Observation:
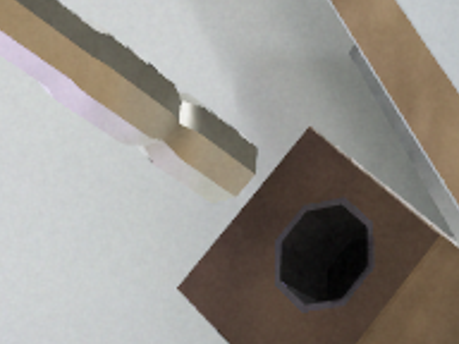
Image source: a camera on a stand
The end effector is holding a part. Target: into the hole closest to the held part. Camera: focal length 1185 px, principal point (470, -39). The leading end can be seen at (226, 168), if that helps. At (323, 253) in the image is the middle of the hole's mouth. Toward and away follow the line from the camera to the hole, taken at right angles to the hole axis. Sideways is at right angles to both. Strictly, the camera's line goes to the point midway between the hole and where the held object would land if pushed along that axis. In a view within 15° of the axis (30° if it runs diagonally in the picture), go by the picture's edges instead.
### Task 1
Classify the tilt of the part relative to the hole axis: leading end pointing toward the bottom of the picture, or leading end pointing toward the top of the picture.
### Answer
down
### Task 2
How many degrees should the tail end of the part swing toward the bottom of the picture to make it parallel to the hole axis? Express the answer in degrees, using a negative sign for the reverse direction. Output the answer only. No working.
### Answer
2
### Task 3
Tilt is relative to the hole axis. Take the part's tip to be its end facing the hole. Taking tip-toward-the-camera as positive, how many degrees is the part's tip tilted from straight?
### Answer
5 degrees
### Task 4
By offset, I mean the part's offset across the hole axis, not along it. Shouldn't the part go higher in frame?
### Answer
No
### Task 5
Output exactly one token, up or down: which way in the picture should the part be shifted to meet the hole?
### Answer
down
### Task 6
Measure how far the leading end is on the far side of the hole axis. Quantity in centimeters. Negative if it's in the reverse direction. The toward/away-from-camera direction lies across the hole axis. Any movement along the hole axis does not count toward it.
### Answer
0.2
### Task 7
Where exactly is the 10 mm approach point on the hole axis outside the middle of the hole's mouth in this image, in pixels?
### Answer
(273, 223)
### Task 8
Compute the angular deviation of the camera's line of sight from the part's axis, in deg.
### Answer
43°
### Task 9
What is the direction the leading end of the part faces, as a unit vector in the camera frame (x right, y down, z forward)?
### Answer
[0.40, 0.53, 0.75]
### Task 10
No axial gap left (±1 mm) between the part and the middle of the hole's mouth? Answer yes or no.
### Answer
no
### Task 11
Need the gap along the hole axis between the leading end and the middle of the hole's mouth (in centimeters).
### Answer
1.8 cm
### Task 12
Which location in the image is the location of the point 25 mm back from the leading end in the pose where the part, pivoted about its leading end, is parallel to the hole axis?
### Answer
(38, 46)
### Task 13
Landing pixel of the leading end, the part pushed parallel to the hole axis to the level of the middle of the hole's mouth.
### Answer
(322, 229)
